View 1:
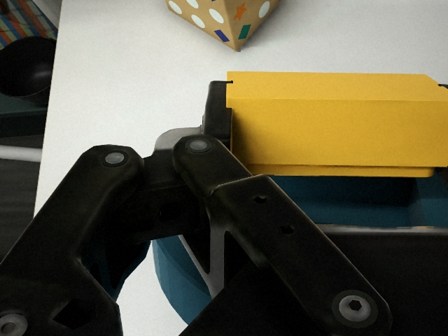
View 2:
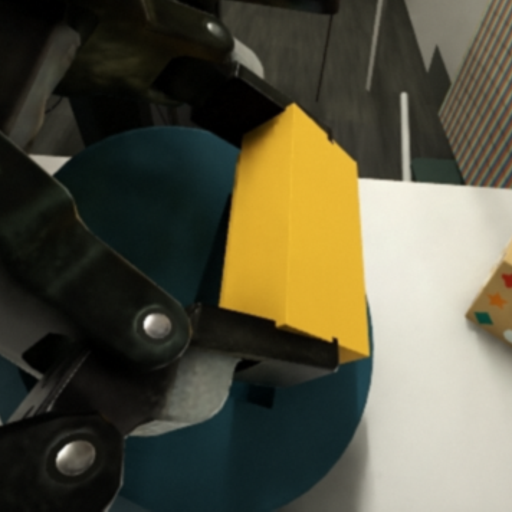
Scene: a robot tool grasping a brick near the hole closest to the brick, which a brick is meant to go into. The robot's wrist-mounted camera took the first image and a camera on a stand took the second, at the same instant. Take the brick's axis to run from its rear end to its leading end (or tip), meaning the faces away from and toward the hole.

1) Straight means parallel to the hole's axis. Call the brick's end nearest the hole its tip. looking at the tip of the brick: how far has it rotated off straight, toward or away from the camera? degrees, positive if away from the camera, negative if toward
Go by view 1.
-10°

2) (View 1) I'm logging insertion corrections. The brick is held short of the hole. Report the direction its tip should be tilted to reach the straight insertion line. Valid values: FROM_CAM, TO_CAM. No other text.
FROM_CAM

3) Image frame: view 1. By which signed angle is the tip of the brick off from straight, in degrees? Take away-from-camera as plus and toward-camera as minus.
-10°

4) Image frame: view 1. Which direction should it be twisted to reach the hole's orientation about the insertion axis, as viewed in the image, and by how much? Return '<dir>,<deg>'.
clockwise,9

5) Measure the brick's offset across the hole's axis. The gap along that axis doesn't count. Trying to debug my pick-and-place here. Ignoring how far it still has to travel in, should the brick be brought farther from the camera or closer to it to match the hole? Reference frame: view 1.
Farther

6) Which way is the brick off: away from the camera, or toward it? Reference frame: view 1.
toward

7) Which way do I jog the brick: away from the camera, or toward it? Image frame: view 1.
away
